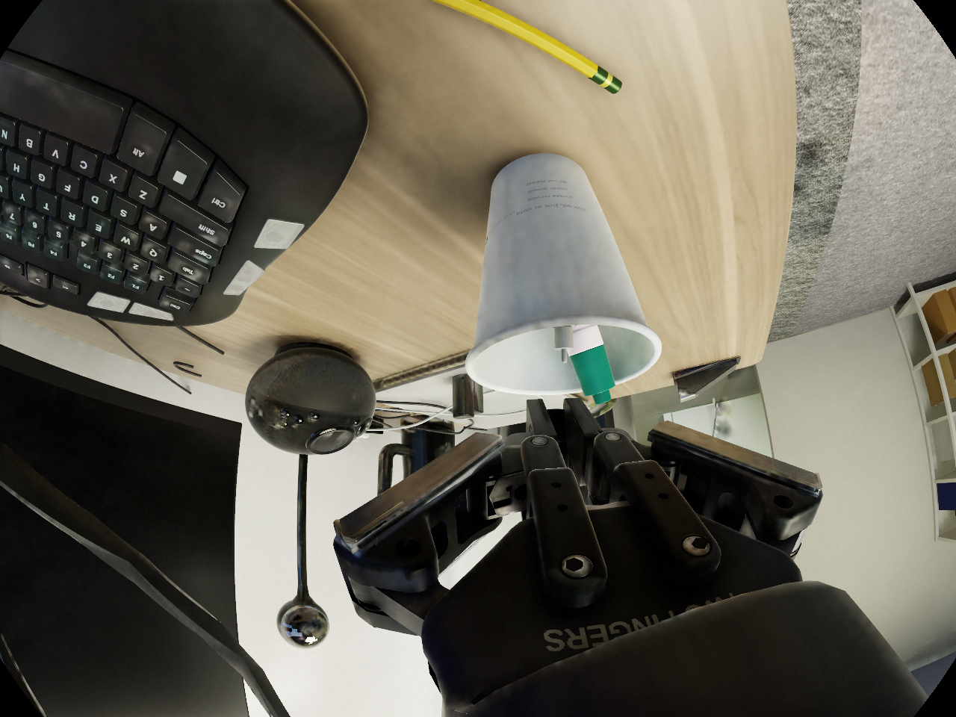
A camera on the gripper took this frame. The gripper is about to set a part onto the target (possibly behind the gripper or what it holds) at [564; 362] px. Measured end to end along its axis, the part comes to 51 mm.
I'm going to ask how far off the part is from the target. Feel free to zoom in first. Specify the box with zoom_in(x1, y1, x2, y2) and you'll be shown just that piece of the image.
zoom_in(490, 330, 590, 430)
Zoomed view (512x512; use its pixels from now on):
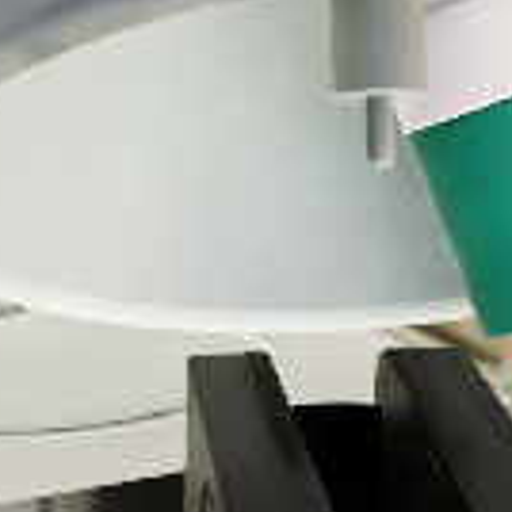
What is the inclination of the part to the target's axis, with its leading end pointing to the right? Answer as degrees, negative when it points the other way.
+1
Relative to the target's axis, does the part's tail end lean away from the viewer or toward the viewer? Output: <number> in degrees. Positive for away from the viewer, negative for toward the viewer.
+2
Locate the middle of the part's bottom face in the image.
x=316, y=417
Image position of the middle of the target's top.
x=382, y=167
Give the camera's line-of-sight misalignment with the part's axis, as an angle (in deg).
79
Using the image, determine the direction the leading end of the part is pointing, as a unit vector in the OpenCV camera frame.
[-0.02, -0.94, 0.34]
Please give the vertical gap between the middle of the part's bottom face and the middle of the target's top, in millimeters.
23.0
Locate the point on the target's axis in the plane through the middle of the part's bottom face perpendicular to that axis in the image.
x=409, y=416
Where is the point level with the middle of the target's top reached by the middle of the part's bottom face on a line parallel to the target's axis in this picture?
x=292, y=165
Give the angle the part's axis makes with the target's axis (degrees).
2
